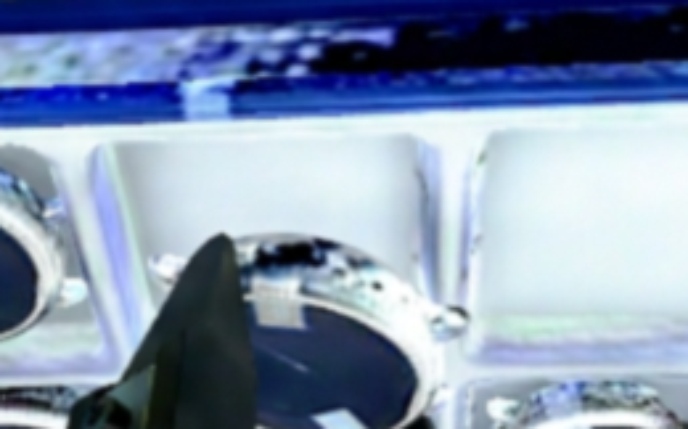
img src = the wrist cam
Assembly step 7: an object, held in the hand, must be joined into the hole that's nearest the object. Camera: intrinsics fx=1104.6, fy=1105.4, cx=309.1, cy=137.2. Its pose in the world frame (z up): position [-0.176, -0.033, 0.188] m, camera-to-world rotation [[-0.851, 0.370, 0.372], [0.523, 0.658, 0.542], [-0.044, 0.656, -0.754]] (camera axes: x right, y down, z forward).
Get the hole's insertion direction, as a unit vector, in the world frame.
[0.00, 0.00, -1.00]
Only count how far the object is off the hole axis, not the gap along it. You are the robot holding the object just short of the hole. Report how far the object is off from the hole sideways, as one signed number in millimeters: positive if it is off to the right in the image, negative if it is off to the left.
+7.3 mm
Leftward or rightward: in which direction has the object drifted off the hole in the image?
Rightward
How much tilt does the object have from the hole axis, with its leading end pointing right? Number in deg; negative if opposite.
8
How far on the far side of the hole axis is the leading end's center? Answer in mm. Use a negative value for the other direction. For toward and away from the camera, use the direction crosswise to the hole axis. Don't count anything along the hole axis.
-7.6
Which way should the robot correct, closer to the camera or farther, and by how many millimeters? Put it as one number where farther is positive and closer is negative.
+7.6 mm
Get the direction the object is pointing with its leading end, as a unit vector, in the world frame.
[-0.16, 0.02, -0.99]
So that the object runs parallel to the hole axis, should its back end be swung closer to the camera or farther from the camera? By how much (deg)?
closer, 4°
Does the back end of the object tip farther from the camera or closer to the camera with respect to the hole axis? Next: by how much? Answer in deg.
farther, 4°
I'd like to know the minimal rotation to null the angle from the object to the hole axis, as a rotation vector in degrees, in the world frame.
[-1, -9, 0]
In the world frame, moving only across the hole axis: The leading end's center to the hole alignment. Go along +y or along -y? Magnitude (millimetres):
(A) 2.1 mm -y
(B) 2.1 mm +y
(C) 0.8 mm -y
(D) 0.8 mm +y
B
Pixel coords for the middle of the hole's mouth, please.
(271, 260)
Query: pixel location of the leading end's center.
(310, 311)
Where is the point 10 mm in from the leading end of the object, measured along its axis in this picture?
(298, 362)
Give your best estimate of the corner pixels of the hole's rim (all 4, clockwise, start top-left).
(79, 140), (434, 132), (433, 361), (140, 363)
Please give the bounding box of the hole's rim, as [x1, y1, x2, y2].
[79, 132, 434, 363]
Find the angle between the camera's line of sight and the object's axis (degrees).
55°
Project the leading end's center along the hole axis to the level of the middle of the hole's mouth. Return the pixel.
(314, 234)
